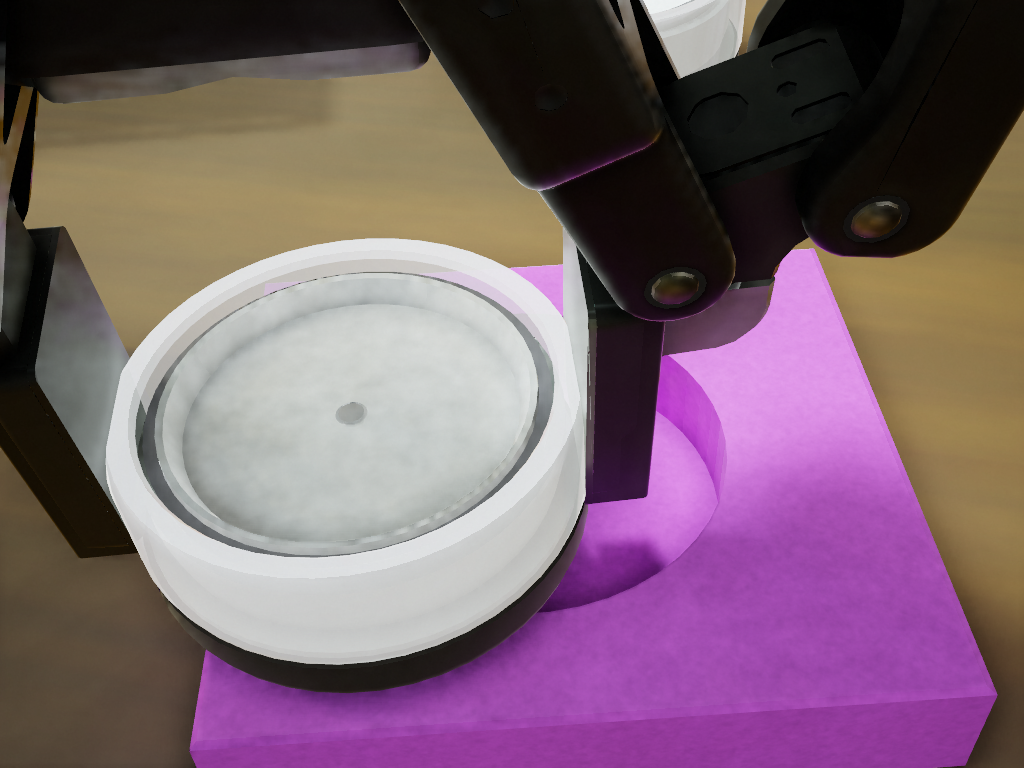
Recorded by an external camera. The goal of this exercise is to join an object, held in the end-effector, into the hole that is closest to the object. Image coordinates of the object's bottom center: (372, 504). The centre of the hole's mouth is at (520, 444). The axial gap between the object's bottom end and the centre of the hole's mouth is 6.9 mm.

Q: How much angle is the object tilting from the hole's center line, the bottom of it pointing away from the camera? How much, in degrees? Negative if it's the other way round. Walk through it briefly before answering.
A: If it were straight, the object would be seen about 42° from end-on
It's seen about 41° from end-on
Its rear end leans 42 - 41 = 1° nearer to the camera, so its bottom points further from the camera
=> 1
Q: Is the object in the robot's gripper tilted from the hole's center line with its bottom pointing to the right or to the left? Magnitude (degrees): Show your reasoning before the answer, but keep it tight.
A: Bottom at (372, 504)
20 mm back along its center line: (348, 401)
If it were straight, that would be at (352, 398)
The difference has a component of 4.3 px to the left
At about 8.19 px/mm, that's 4.3 / 8.19 = 0.5 mm
Its rear end leans asin(0.5 / 20) = 1° that way, so its bottom points to the right
=> Right, 1 deg
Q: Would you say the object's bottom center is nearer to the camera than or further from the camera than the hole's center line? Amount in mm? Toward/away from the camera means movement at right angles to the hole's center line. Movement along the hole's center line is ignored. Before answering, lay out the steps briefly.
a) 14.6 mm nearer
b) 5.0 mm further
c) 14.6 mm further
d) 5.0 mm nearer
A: Bottom at (372, 504), hole at (520, 444)
Gap along the axis ≈ 6.9 mm
Pushed straight in, it lands at (378, 537)
Its miss has a component of 75.8 px nearer to the camera
Scale that way ≈ 5.18 px/mm
Offset = 75.8 / 5.18 = 14.6 mm
=> a
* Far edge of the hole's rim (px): (497, 314)
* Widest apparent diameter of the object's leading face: 439 px
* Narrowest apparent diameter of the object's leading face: 331 px
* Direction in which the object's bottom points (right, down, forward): [0.06, 0.71, 0.70]
